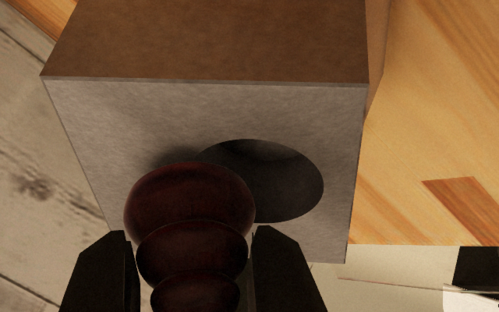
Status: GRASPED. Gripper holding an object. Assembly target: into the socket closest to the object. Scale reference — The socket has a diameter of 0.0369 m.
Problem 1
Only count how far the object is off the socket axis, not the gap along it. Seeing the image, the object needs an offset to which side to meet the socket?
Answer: The right
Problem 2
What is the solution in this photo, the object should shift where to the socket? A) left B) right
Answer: B
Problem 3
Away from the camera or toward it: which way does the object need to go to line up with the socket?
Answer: toward
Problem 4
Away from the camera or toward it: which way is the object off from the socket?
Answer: away
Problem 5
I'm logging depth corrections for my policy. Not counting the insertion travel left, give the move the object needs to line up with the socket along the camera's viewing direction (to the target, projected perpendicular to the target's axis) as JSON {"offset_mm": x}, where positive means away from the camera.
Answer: {"offset_mm": -3.7}
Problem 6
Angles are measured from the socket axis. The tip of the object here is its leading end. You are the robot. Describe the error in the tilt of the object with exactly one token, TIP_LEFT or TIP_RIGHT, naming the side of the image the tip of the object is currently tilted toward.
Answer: TIP_LEFT
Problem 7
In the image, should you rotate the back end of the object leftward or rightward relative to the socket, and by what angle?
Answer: Leftward, 13.1°
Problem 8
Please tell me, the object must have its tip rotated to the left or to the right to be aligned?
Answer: To the right.
